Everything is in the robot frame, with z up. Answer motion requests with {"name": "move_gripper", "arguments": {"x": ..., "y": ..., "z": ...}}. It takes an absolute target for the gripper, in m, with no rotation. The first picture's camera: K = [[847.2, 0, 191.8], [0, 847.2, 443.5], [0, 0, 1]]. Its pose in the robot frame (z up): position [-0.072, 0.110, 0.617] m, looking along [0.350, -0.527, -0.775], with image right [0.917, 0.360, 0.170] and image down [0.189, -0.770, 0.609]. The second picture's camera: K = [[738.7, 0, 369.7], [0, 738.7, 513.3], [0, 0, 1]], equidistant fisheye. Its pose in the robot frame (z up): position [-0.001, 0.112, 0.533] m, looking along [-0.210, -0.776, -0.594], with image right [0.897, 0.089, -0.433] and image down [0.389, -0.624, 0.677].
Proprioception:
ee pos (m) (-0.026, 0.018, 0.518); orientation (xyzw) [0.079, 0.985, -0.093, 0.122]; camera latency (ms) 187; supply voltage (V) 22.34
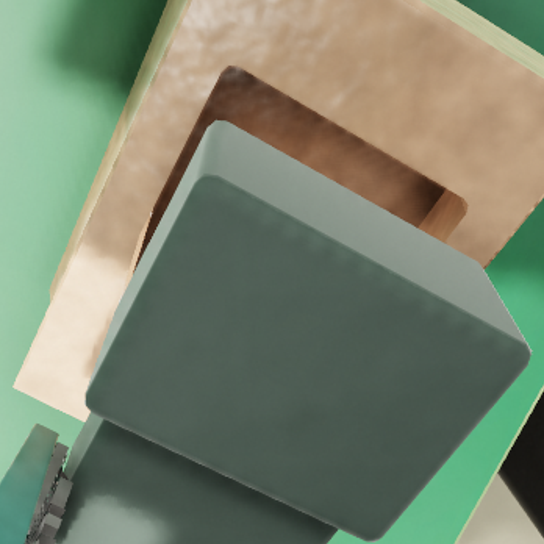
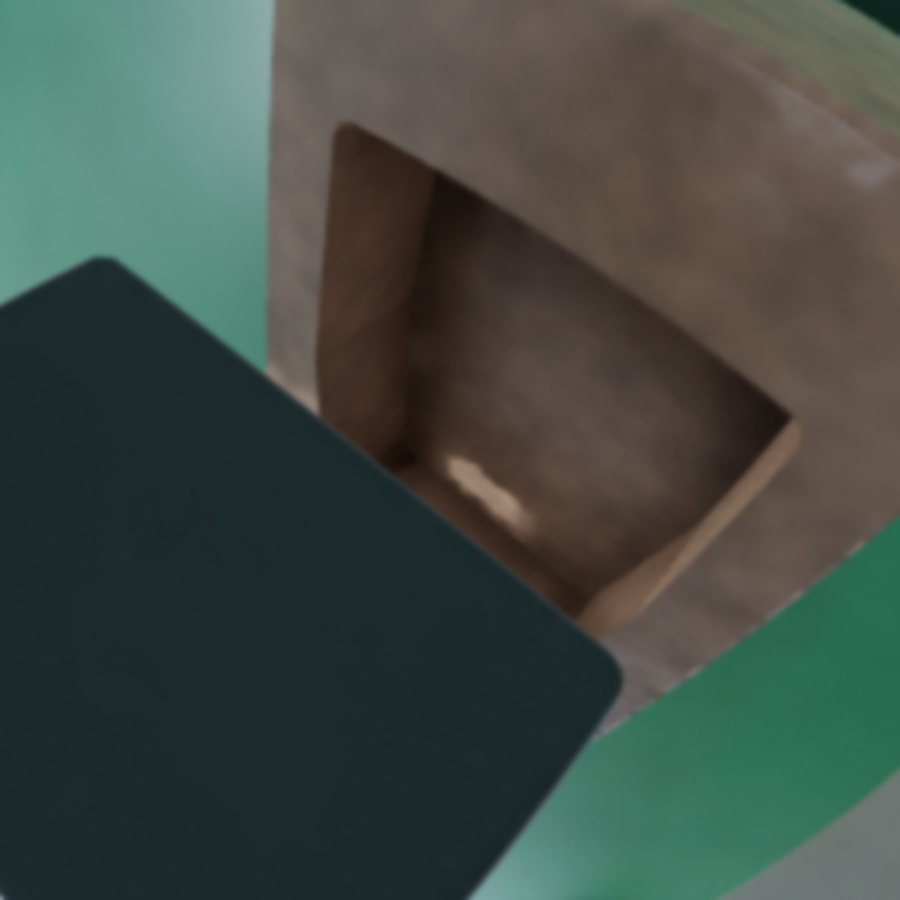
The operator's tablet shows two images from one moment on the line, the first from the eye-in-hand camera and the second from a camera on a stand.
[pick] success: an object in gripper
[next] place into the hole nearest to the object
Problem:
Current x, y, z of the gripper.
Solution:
(-0.026, 0.018, 0.518)
